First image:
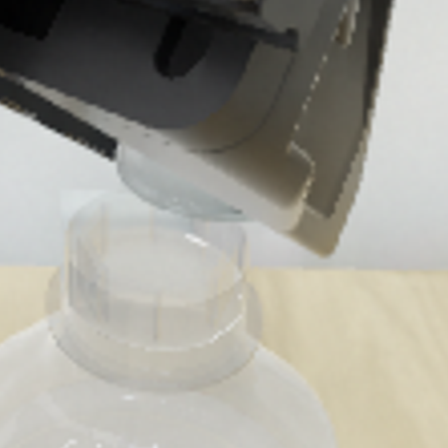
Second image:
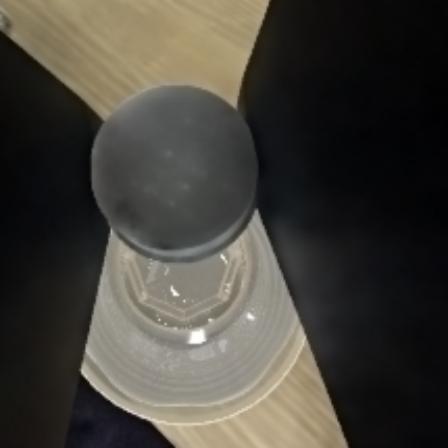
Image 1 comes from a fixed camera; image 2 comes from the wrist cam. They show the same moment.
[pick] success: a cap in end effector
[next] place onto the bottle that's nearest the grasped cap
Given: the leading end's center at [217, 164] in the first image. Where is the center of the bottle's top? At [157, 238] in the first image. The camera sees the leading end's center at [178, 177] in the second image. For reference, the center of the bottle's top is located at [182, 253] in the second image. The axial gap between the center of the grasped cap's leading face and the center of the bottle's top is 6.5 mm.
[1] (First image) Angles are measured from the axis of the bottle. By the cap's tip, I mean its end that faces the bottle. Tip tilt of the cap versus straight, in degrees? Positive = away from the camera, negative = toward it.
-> -3°
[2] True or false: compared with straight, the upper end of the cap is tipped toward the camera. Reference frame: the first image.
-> False
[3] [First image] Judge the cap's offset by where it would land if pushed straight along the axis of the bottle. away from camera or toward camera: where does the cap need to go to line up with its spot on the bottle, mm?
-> toward camera, 9.7 mm
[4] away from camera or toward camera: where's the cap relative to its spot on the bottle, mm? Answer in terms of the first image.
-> away from camera, 9.7 mm
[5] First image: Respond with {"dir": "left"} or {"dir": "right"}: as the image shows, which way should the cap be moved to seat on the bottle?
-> {"dir": "left"}
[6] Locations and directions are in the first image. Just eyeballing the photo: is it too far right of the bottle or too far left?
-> It's too far right.
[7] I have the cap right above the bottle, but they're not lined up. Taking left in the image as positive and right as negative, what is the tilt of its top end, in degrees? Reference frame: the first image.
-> 3°
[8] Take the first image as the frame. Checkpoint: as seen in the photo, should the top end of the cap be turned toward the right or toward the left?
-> right
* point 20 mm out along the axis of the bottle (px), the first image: [165, 112]
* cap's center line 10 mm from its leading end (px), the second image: [173, 162]
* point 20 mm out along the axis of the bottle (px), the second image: [181, 241]
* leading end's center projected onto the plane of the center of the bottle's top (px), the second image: [178, 185]
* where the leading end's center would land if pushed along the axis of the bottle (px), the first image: [214, 202]
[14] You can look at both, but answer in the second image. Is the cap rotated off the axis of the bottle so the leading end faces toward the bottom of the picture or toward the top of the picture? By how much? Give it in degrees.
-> 0°
